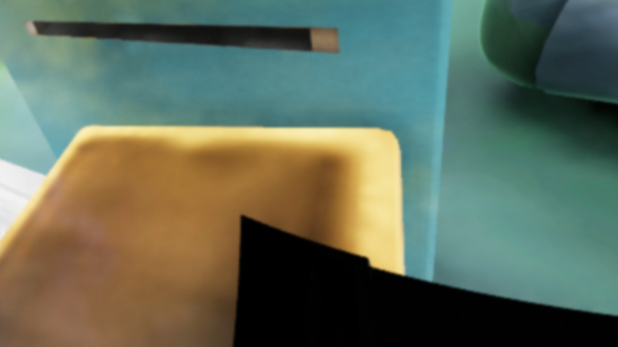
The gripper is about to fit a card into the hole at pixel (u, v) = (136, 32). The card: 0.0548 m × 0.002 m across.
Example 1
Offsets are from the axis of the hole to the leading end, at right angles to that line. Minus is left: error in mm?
19 mm
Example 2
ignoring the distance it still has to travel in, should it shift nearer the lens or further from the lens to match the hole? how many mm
nearer the lens, 6 mm
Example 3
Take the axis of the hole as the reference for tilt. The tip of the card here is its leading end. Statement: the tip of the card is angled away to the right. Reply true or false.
false
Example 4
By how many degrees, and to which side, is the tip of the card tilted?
5° to the left
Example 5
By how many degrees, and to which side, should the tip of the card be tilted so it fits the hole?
5° to the right
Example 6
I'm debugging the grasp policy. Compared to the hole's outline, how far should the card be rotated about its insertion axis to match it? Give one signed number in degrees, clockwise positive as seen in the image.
9°
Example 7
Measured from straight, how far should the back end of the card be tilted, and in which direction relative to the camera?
4°, away from the camera
